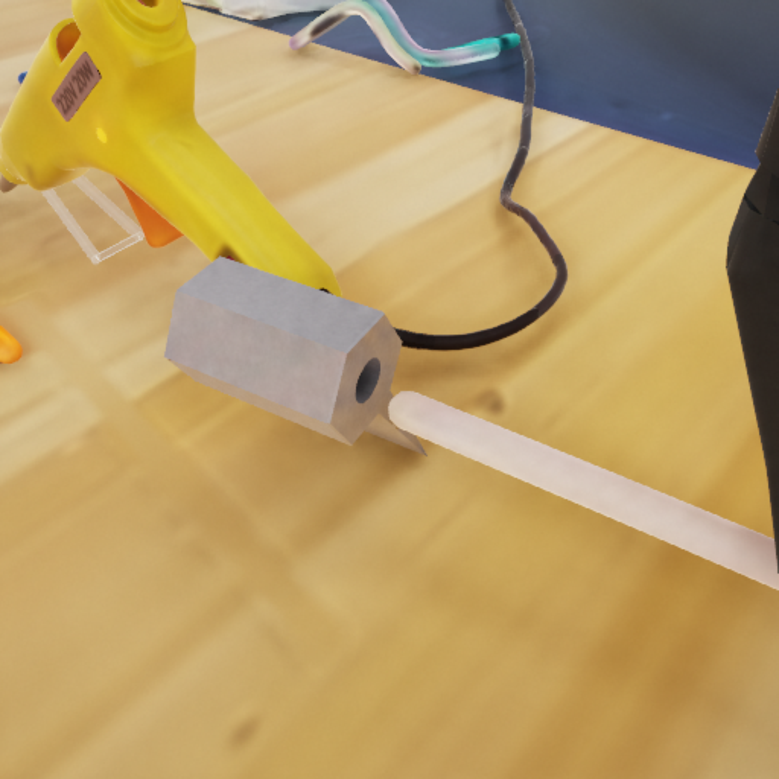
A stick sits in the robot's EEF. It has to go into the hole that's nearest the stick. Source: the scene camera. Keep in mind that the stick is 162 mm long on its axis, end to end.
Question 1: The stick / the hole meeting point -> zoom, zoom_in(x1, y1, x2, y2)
zoom_in(310, 300, 500, 490)
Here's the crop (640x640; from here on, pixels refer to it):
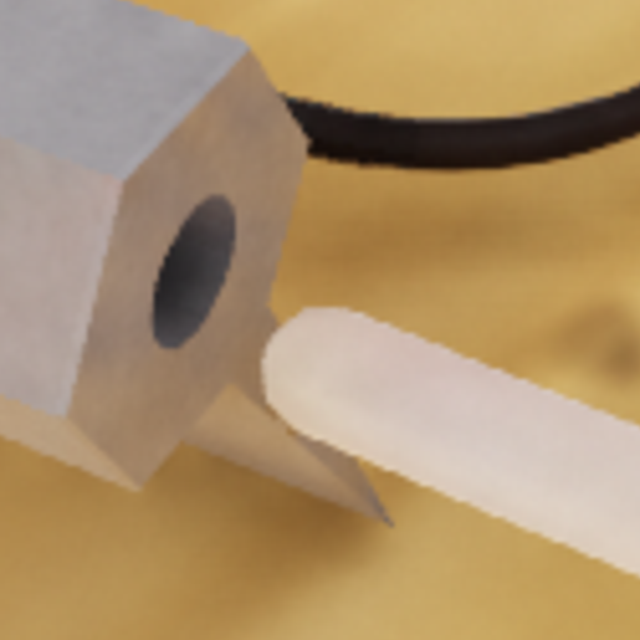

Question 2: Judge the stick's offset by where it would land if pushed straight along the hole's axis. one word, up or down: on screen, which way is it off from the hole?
down

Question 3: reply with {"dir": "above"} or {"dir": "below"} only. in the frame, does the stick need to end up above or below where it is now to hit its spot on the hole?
{"dir": "above"}

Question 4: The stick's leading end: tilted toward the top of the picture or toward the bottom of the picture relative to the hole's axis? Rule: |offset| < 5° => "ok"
ok

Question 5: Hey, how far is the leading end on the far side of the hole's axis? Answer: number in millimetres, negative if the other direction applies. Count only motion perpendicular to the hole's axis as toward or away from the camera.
+6.2

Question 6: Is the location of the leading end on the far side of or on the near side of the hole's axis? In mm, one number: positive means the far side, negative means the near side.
+6.2
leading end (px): [274, 349]
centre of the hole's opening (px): [194, 272]
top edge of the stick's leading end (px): [295, 299]
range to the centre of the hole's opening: 16.8 cm
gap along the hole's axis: 3.9 mm
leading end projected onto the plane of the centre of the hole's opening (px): [218, 327]
